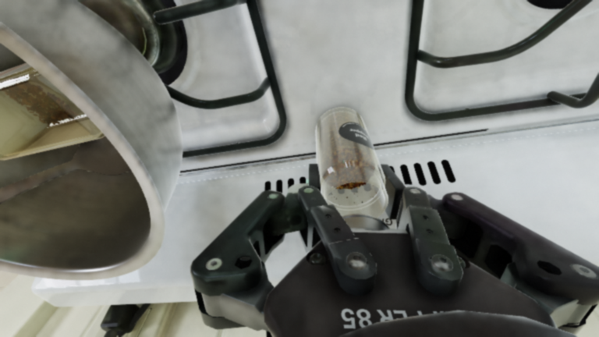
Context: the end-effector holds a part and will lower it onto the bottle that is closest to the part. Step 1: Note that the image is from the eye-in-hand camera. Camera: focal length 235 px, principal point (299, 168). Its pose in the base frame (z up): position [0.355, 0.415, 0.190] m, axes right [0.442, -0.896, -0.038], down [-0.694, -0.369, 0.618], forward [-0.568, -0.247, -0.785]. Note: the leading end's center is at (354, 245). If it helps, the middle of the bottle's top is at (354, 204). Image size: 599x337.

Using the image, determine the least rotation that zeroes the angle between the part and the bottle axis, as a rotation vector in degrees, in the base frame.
[6, -13, 0]
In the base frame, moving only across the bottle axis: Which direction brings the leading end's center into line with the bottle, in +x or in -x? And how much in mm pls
+x, 17.8 mm
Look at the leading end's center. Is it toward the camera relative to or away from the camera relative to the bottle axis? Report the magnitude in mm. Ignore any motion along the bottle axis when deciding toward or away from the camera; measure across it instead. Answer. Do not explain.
away, 19.9 mm
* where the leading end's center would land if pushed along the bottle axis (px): (351, 226)
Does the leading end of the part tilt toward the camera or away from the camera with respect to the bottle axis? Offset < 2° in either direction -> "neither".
away
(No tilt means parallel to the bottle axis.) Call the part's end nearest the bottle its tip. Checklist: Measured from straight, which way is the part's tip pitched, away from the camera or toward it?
The tip is pitched 14° away from the camera.
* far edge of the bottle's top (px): (357, 225)
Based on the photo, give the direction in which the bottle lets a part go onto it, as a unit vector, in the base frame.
[0.00, 0.00, -1.00]
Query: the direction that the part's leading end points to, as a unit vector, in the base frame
[-0.23, -0.11, -0.97]
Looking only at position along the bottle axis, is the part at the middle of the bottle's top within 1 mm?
no
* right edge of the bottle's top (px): (388, 199)
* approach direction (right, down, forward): [0.04, -0.62, 0.78]
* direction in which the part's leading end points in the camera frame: [0.03, -0.40, 0.92]
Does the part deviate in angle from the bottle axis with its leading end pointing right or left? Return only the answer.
left
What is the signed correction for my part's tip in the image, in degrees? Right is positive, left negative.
4°
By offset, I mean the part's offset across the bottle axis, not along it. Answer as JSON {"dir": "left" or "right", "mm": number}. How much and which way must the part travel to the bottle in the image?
{"dir": "right", "mm": 4.2}
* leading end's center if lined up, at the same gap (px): (358, 223)
